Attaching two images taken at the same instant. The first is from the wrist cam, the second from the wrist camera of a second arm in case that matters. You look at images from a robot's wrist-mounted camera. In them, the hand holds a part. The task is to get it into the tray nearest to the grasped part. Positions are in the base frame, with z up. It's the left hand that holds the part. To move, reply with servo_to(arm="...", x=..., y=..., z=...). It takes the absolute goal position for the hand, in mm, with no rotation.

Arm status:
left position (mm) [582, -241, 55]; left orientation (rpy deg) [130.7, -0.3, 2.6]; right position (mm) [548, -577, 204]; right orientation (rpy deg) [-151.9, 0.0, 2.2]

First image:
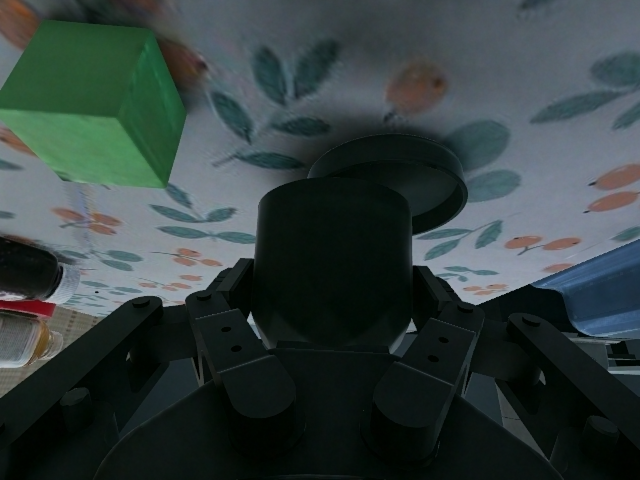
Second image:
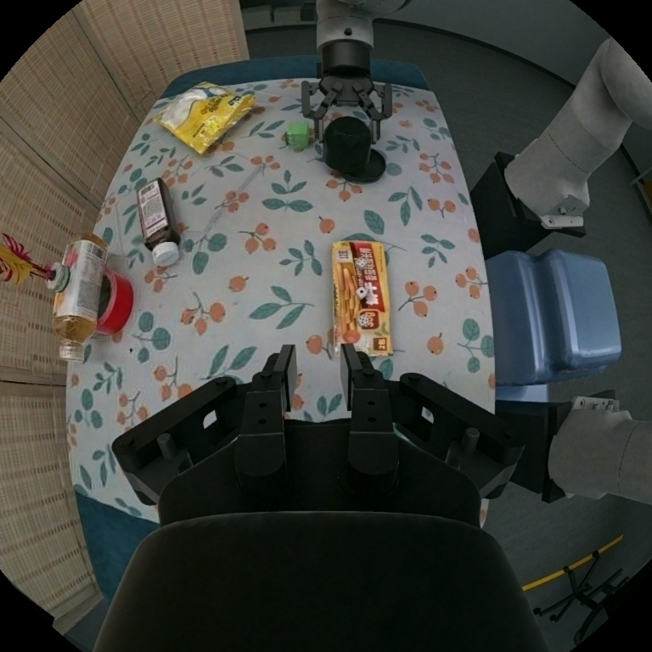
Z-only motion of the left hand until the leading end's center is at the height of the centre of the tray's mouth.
servo_to(arm="left", x=582, y=-241, z=46)
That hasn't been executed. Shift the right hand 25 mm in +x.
servo_to(arm="right", x=573, y=-577, z=204)
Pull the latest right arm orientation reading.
[-151.9, 0.0, 2.2]
